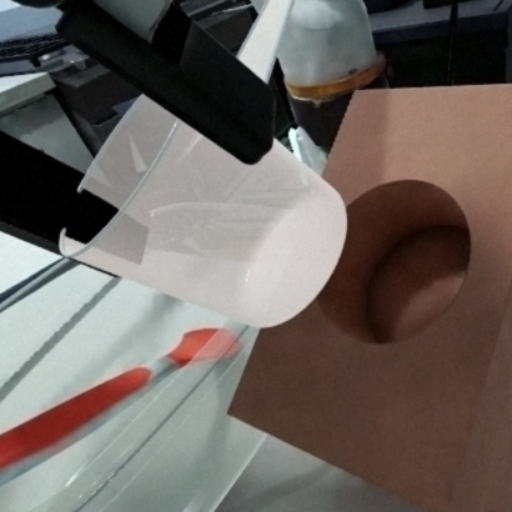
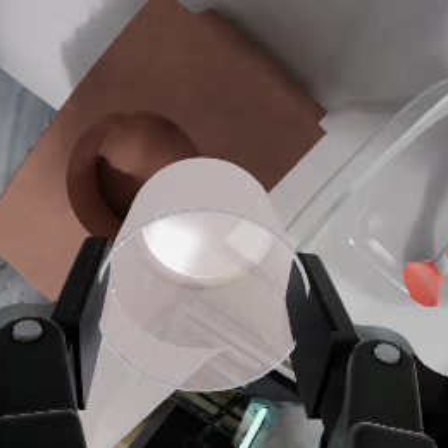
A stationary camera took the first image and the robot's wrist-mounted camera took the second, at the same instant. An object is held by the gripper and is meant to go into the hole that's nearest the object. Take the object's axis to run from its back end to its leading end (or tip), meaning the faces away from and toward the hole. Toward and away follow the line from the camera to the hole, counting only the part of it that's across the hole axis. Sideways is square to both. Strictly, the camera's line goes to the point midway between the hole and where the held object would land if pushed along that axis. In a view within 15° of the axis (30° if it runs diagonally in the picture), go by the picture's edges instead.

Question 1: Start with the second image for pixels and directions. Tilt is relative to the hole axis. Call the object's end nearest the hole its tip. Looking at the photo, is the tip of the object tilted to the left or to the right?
To the left.

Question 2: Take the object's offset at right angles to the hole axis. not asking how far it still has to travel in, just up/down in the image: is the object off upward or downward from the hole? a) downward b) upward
a

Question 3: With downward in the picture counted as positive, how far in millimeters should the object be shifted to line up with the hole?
-12 mm

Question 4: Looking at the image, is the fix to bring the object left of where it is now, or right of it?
The fix is to bring it left.

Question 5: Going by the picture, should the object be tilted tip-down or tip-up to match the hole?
tip-down

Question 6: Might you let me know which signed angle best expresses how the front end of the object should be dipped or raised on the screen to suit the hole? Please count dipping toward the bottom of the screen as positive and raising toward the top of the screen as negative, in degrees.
+11°

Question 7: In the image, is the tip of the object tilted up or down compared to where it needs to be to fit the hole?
up
